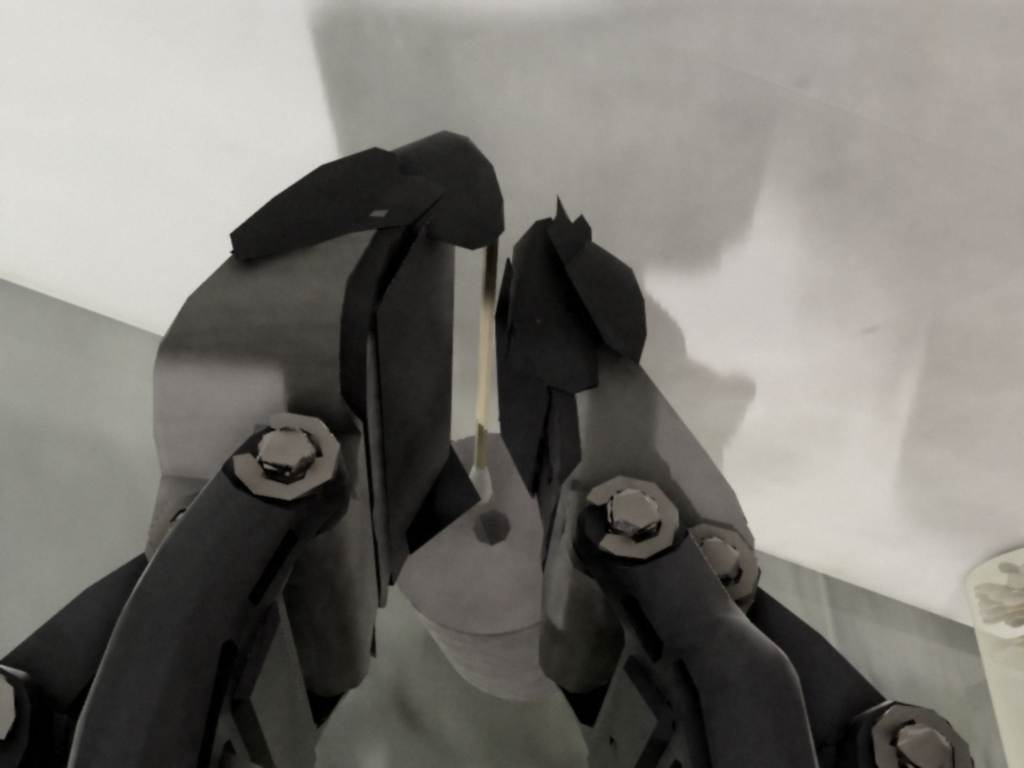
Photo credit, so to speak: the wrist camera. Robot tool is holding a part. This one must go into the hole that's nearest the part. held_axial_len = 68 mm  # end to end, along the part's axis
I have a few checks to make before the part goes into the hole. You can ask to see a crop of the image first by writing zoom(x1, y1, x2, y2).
zoom(350, 380, 530, 560)
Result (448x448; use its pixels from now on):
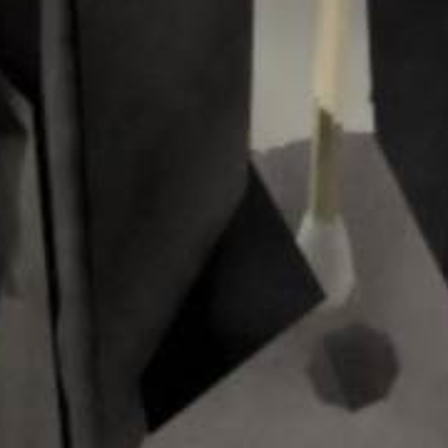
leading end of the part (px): (318,321)
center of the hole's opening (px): (353,367)
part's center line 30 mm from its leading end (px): (332,48)
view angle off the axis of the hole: 23°
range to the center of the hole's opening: 17.4 cm
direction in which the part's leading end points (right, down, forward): [-0.06, 0.68, 0.73]
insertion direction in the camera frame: [0.12, 0.50, 0.86]
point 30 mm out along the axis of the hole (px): (287,186)
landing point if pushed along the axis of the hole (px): (320,328)
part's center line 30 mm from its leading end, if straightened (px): (246,133)
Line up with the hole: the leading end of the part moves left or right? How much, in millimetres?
right, 1 mm
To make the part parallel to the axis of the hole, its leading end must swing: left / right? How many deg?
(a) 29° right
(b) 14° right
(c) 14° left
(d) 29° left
b
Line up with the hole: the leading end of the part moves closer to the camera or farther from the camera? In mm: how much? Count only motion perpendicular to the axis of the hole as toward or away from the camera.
closer, 4 mm
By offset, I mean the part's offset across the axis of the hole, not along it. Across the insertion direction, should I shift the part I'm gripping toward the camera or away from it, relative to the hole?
I should shift it toward the camera.
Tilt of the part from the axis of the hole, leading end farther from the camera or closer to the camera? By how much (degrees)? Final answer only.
closer, 9°
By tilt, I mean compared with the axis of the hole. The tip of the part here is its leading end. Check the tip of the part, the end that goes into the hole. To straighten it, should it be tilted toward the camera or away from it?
Away from it
